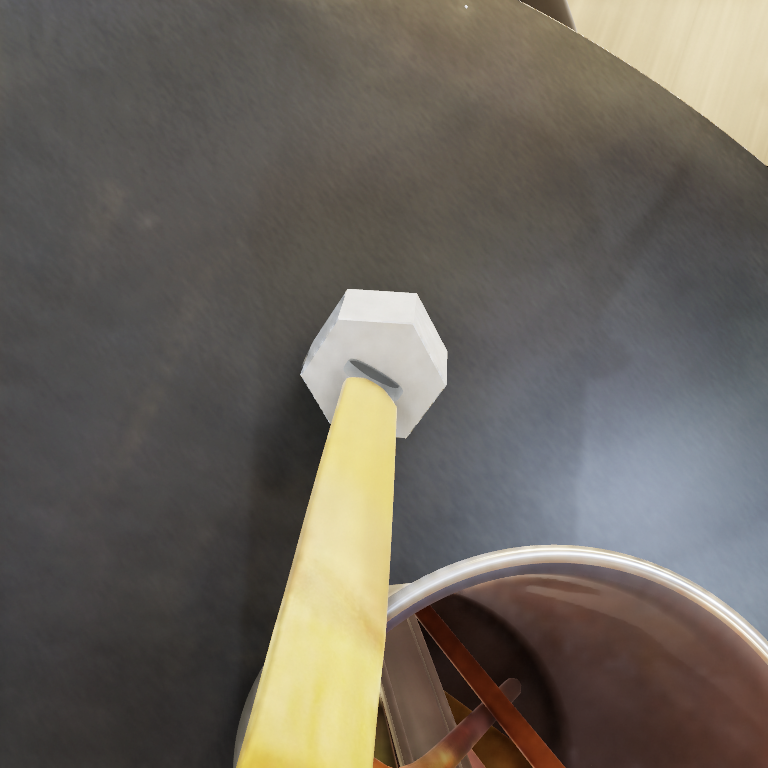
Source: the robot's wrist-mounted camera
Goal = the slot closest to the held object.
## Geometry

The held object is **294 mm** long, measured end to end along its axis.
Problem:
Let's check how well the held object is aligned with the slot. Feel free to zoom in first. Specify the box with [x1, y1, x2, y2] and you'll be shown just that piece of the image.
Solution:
[290, 320, 450, 480]
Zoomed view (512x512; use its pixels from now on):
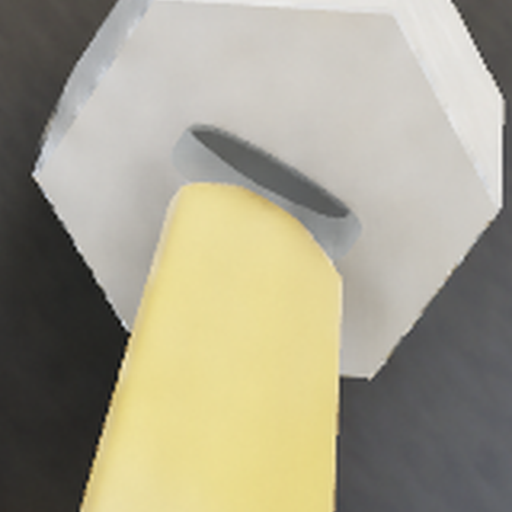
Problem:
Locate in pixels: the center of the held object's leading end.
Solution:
(258, 225)
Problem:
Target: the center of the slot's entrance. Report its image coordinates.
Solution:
(266, 193)
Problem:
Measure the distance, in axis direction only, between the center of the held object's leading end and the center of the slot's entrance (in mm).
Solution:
4.2
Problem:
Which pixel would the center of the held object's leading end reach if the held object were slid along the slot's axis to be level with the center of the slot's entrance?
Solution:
(262, 208)
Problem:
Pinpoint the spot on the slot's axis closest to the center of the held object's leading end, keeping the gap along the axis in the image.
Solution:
(262, 210)
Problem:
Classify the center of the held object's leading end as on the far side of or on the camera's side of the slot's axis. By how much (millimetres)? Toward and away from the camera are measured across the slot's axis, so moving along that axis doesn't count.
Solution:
1.8 mm to the far side
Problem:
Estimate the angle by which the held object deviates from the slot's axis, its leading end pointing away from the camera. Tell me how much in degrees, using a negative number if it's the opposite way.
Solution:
3.3
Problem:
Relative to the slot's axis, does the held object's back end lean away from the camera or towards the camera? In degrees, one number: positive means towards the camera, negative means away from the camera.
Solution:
3.3
